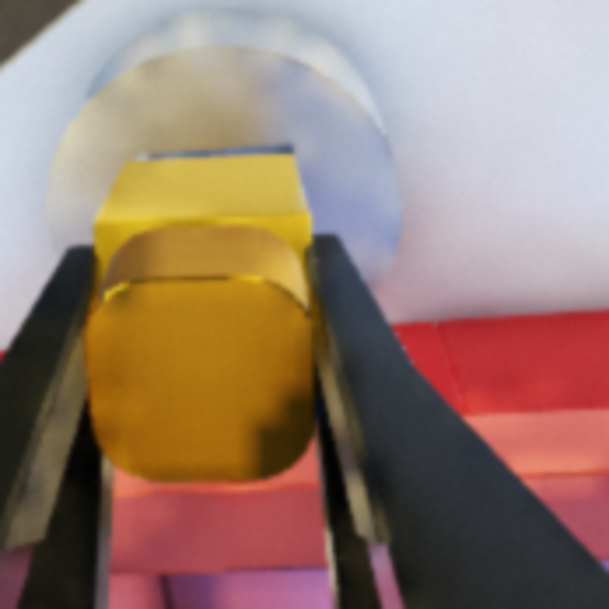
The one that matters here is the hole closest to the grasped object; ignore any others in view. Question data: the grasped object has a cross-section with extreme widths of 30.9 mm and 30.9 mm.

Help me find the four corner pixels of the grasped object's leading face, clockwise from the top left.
[122, 160], [294, 152], [297, 313], [134, 317]
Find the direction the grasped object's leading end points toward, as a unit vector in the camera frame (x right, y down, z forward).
[0.08, -0.31, 0.95]
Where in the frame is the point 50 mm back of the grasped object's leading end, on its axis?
[202, 356]
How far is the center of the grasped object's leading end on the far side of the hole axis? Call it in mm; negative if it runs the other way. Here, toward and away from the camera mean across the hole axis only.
-5
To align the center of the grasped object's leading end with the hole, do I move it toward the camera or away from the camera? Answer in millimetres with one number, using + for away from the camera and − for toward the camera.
+5
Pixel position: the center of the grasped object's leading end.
[211, 238]
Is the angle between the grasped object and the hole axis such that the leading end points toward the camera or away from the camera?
away
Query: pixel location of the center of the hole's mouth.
[221, 221]
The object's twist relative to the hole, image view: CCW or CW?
CW
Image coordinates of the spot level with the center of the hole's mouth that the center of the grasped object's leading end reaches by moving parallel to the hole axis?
[215, 196]
